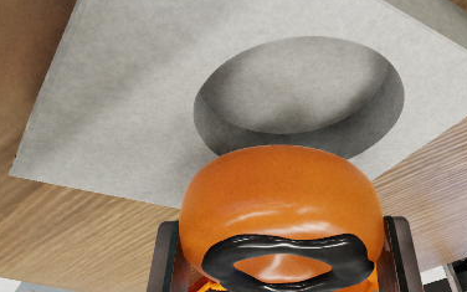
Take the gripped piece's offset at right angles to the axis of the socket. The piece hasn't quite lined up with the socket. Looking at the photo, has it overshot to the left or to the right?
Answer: It has overshot to the left.

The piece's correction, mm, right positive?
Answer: 9 mm

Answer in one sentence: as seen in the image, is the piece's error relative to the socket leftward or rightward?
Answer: Its error is leftward.

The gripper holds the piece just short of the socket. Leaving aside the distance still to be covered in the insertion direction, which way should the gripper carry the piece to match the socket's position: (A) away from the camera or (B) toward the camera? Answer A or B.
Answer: B

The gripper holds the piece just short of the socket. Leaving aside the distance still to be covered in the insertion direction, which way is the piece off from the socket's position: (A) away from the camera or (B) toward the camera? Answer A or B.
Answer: A

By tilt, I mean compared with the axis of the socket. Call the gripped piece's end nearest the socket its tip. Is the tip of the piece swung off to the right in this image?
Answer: Yes.

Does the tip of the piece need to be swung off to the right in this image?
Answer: No.
